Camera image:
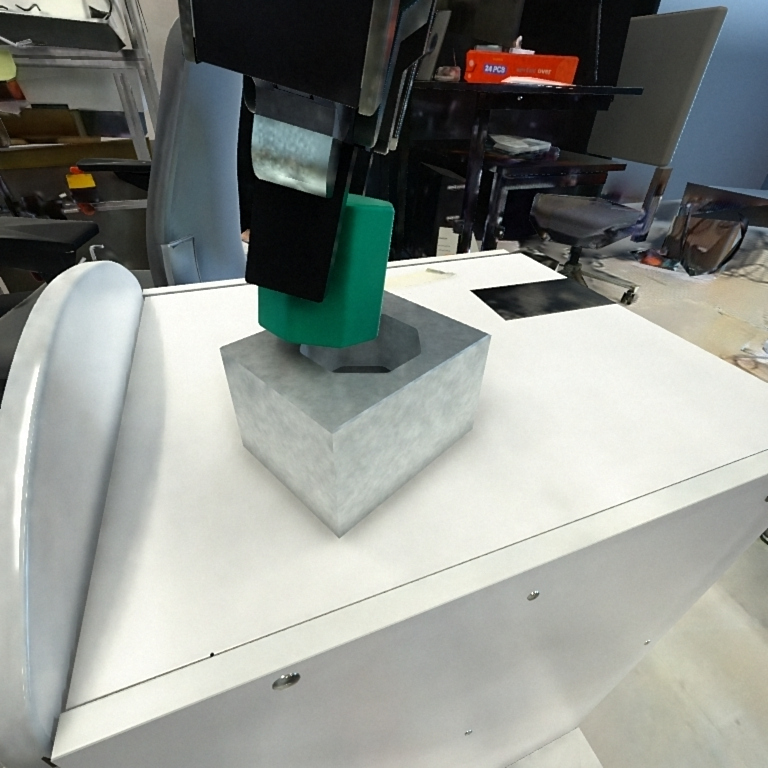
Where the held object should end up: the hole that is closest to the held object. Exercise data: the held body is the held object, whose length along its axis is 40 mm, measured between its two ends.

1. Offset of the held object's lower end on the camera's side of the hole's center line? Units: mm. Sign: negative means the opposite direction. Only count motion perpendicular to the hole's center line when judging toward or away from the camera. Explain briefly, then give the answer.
Leading end at (320, 324), hole at (360, 339)
Gap along the axis ≈ 5.3 mm
Pushed straight in, it lands at (321, 338)
Its miss has a component of 2.6 px further from the camera
Scale that way ≈ 1.45 px/mm
Offset = 2.6 / 1.45 = 1.8 mm
Final answer: -1.8
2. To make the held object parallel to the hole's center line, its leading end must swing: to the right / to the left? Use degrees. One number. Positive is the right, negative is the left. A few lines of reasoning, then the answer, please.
Leading end at (320, 324)
10 mm back along its center line: (322, 296)
If it were straight, that would be at (318, 297)
The difference has a component of 3.8 px to the right
At about 3.09 px/mm, that's 3.8 / 3.09 = 1.2 mm
Its top leans asin(1.2 / 10) = 7° that way, so its leading end points to the left
Final answer: 7
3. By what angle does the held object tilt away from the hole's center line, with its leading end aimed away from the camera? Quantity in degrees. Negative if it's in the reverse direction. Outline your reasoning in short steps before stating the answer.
Leading end at (320, 324)
10 mm back along its center line: (322, 296)
If it were straight, that would be at (318, 297)
The difference has a component of 1.7 px further from the camera
At about 1.29 px/mm, that's 1.7 / 1.29 = 1.3 mm
Its top leans asin(1.3 / 10) = 7° that way, so its leading end points nearer to the camera
Final answer: -7
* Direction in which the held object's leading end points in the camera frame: [-0.13, 0.88, 0.47]
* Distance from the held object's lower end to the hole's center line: 13.8 mm
